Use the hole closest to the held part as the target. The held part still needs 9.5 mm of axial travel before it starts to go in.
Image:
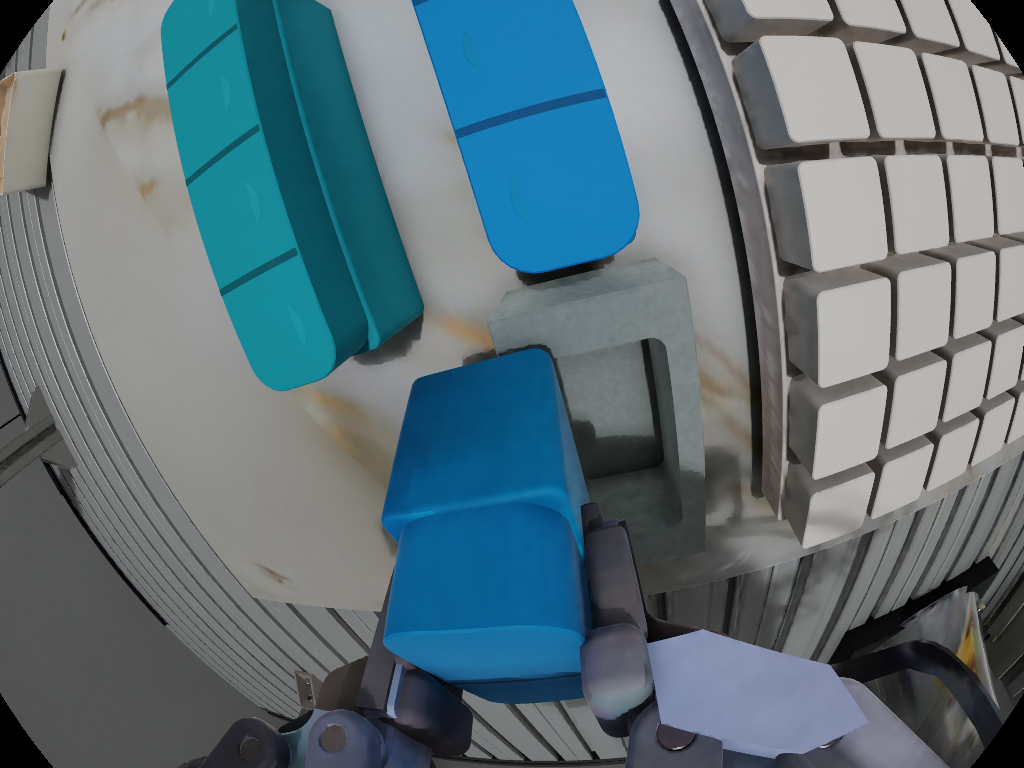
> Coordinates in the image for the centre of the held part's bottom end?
(515, 460)

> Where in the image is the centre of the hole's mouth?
(619, 455)

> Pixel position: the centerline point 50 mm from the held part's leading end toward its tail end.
(520, 648)

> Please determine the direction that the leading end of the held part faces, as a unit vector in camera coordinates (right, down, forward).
[-0.01, -0.60, 0.80]

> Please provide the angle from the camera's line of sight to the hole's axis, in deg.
35 degrees

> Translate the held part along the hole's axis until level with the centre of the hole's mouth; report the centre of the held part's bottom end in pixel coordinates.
(519, 440)

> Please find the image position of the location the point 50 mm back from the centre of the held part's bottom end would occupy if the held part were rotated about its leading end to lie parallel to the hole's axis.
(480, 624)

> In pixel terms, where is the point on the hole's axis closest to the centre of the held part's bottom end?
(623, 476)

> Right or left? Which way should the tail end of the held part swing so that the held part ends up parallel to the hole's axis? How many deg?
left, 7 degrees

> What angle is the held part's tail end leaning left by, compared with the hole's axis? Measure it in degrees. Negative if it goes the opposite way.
-7

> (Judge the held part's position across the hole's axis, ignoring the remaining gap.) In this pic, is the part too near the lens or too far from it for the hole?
Too near

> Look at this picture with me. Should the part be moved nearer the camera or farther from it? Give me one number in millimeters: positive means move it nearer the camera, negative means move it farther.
-5.2 mm

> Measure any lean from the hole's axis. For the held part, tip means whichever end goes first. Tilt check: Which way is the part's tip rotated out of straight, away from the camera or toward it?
The tip is rotated 12° toward the camera.

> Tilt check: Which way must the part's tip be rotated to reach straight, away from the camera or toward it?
The tip must be rotated 12° away from the camera.
